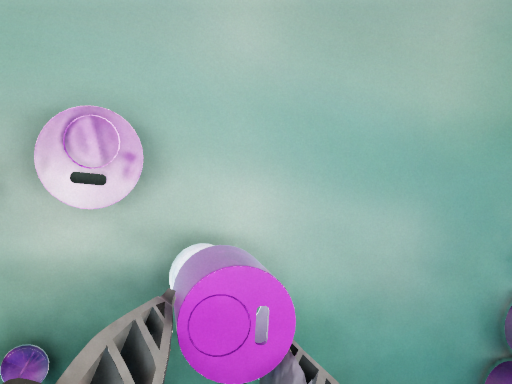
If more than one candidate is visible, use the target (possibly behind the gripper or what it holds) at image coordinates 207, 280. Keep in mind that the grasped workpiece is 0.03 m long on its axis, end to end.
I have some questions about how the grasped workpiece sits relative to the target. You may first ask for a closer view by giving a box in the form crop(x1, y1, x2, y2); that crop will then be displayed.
crop(120, 180, 310, 370)
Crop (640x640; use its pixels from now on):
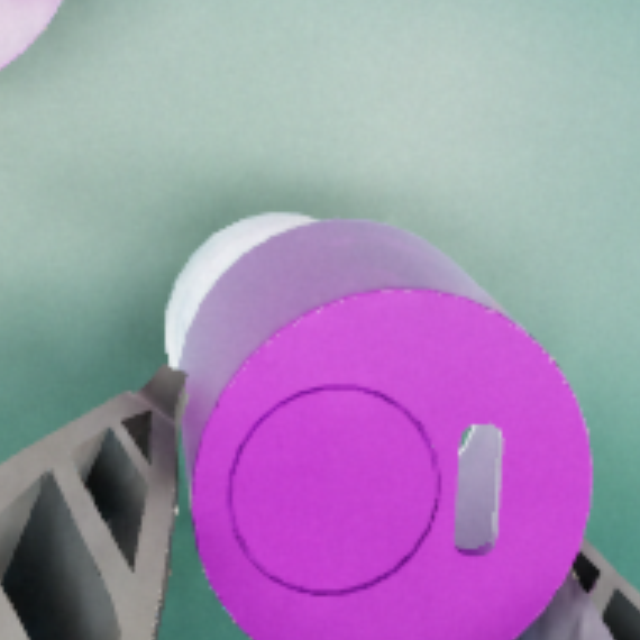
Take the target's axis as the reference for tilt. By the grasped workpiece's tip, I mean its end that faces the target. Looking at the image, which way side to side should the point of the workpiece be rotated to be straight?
Left
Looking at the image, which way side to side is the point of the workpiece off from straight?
Right
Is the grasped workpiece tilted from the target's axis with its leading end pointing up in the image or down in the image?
Up
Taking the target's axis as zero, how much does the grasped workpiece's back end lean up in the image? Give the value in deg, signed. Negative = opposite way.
-2
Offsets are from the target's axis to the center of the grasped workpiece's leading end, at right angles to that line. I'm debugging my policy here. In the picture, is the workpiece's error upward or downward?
Upward
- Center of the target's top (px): [294, 338]
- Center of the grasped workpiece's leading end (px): [340, 377]
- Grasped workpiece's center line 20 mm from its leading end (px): [375, 446]
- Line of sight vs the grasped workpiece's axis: 16°
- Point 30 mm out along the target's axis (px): [381, 408]
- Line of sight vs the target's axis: 18°
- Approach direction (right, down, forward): [-0.33, -0.02, 0.94]
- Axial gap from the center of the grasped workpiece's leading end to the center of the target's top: 23.0 mm
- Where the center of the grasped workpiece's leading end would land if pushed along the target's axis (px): [278, 327]
